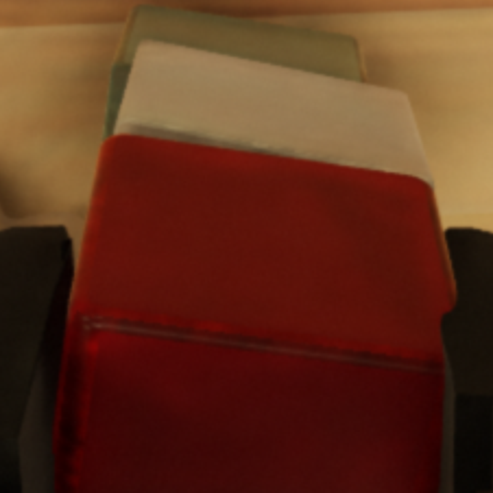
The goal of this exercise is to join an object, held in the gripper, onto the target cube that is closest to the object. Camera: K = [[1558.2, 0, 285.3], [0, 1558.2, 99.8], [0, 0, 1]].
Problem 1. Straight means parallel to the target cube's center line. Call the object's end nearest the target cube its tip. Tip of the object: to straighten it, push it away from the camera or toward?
Away
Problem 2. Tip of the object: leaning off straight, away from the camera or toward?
Toward
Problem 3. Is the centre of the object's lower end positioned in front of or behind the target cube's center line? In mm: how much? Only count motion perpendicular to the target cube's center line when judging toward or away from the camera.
1.9 mm in front
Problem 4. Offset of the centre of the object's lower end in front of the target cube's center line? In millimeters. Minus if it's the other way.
1.9
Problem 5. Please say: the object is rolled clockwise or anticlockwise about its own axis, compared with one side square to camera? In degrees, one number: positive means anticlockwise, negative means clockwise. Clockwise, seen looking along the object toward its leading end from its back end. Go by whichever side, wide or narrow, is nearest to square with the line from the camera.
-8
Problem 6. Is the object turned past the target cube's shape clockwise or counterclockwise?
counterclockwise
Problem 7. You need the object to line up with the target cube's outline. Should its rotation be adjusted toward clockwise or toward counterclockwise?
It should be adjusted toward clockwise.
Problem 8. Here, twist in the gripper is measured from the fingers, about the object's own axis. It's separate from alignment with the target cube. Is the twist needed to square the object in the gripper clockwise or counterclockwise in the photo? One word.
counterclockwise
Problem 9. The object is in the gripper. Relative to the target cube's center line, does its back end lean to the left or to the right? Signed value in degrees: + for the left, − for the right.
0
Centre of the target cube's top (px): (245, 292)
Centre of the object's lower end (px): (244, 294)
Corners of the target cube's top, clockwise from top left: (113, 115), (440, 180), (367, 457), (58, 400)
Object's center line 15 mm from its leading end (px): (242, 393)
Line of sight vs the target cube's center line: 25 degrees
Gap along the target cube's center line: 4.3 mm
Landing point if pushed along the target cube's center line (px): (244, 274)
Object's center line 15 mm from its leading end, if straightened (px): (241, 371)
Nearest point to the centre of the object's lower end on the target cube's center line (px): (244, 312)
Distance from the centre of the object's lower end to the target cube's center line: 1.9 mm
